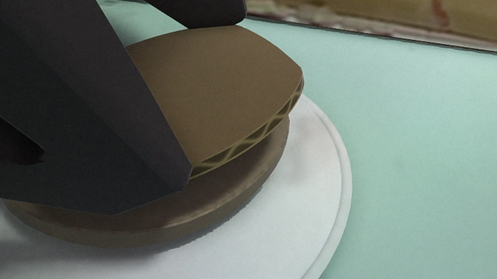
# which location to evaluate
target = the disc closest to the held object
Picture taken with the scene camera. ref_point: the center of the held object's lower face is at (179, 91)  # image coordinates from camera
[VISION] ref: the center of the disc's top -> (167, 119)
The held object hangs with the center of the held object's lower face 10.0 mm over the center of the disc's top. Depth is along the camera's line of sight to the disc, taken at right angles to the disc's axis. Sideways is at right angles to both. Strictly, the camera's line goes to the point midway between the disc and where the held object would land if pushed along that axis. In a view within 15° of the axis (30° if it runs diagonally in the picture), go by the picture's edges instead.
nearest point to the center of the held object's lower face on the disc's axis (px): (166, 84)
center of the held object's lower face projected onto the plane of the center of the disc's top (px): (180, 126)
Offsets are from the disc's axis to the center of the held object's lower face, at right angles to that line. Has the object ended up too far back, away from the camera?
No
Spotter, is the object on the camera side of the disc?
Yes
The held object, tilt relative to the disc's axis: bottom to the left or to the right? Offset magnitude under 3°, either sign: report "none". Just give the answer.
right
